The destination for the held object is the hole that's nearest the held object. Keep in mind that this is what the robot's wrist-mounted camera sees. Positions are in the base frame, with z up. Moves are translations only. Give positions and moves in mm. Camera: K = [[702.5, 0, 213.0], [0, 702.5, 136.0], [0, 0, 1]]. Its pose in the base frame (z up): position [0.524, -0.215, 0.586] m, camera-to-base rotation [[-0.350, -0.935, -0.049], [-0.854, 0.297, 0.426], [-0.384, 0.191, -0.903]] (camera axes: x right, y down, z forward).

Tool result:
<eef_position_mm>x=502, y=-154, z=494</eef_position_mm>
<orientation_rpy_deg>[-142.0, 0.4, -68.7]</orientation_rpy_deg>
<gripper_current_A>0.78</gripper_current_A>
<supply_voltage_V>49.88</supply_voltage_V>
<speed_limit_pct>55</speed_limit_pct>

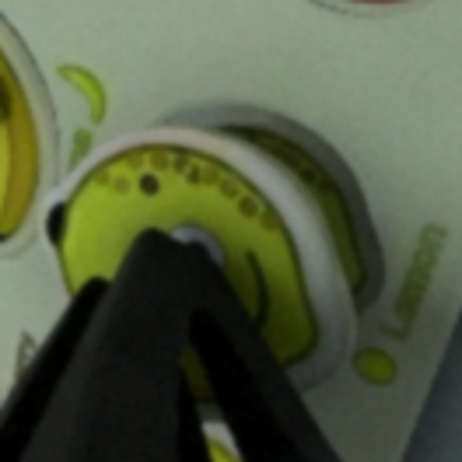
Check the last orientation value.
[-142.0, 0.4, -68.7]
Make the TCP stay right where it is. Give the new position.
x=502, y=-154, z=494
